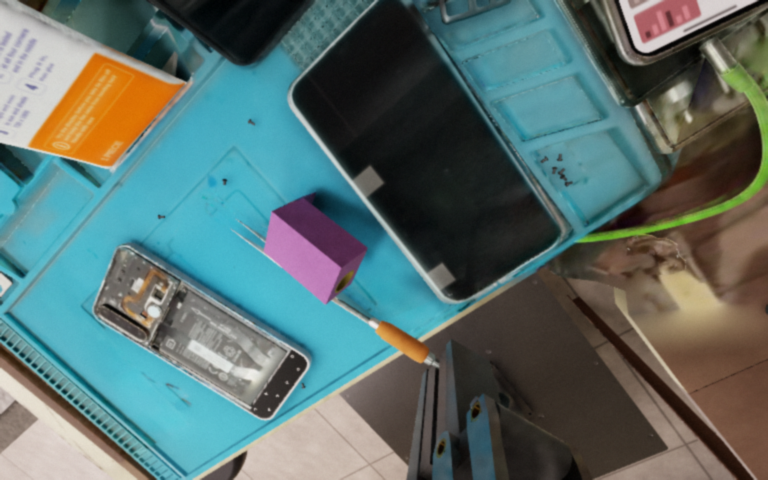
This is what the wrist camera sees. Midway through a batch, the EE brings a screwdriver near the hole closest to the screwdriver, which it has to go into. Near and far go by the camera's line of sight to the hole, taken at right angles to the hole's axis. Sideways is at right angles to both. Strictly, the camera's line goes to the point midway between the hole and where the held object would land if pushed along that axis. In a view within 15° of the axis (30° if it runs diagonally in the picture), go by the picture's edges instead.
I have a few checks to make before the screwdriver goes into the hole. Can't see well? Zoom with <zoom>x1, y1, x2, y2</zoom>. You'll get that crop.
<zoom>310, 240, 410, 340</zoom>
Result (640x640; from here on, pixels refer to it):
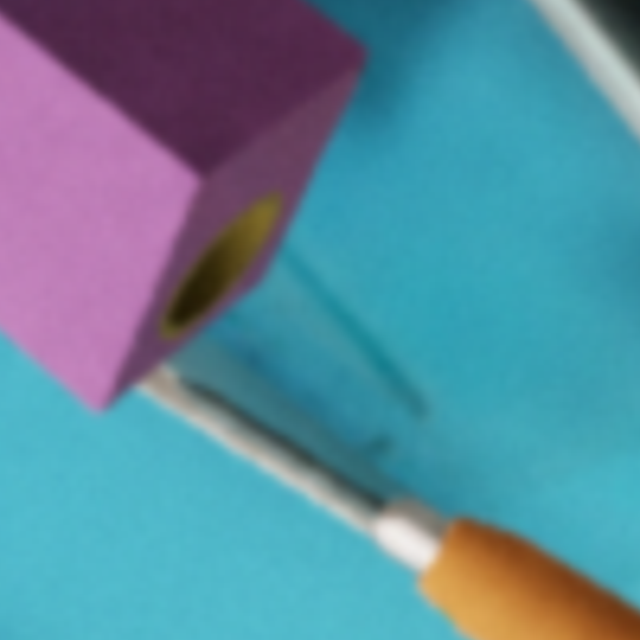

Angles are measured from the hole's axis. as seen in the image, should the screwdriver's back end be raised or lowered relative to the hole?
it should be lowered.

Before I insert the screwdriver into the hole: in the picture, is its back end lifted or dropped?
Lifted

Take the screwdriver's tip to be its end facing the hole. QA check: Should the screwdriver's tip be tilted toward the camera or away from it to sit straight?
The tip should be tilted 8° away from the camera.

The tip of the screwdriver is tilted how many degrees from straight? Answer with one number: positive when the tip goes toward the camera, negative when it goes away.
+8°

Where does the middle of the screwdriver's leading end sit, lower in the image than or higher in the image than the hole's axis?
Lower

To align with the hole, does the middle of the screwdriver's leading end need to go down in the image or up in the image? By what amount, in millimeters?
Up, 10 mm

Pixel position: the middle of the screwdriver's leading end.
(175, 381)

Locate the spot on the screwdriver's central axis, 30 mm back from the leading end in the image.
(488, 582)

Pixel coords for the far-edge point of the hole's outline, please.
(234, 279)

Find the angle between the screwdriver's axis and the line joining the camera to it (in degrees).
84 deg

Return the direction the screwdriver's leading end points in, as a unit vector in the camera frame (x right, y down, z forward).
[-0.85, -0.52, 0.07]

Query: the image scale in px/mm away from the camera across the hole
3.0

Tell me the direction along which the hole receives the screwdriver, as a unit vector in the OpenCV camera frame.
[-0.78, -0.59, 0.23]

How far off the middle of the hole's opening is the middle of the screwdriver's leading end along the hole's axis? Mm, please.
3 mm

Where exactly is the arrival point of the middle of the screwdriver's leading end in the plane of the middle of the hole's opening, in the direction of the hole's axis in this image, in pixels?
(145, 356)

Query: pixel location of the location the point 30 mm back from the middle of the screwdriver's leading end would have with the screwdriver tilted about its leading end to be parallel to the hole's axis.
(461, 623)
